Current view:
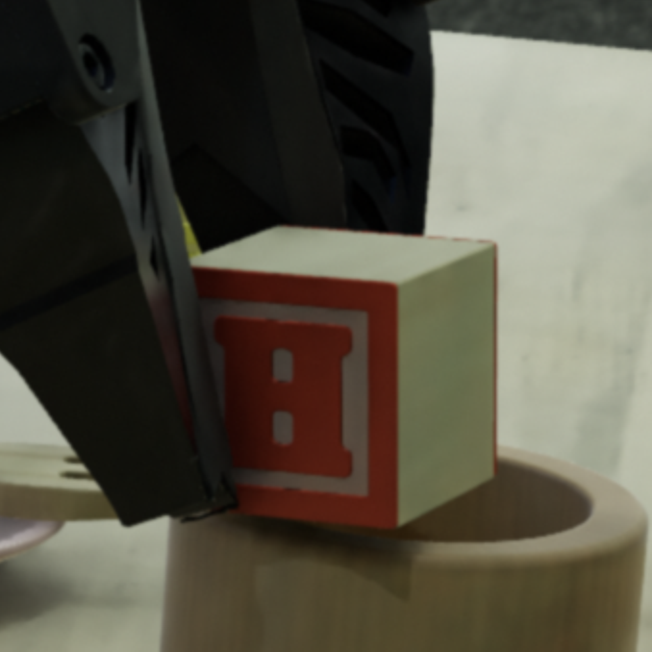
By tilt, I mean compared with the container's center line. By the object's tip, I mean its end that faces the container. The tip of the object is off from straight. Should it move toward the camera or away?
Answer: away
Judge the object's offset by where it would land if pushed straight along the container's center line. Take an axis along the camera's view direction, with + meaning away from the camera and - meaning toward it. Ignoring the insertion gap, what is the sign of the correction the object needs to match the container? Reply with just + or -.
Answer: +
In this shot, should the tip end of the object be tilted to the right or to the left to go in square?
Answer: It should be tilted to the left.
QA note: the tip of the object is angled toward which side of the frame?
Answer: Right
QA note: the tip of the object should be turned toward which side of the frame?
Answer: Left
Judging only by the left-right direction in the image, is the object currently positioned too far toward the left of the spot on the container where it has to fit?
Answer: Yes
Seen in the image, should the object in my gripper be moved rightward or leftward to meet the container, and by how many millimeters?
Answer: Rightward, 9 mm
